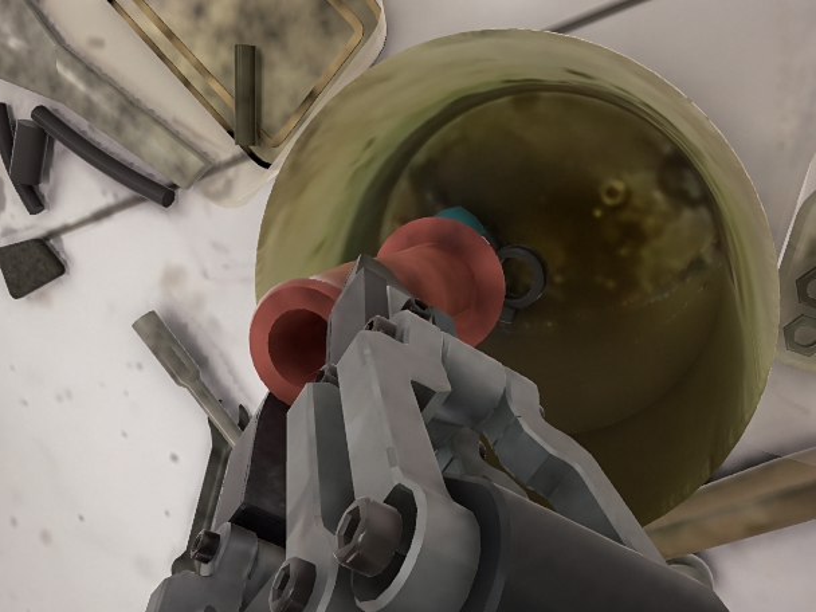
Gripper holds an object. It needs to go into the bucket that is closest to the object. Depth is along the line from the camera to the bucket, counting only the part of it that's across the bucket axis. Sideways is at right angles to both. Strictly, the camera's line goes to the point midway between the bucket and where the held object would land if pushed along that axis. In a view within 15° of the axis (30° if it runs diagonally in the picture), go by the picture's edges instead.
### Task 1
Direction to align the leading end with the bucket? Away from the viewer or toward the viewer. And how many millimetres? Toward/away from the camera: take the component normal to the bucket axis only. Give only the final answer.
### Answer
Toward, 7 mm
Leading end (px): (438, 286)
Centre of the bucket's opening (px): (481, 309)
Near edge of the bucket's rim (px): (735, 162)
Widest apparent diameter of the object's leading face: 136 px
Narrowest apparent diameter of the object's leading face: 127 px
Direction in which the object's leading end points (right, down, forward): [0.39, -0.19, 0.90]
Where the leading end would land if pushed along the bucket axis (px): (442, 284)
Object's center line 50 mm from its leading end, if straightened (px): (374, 318)
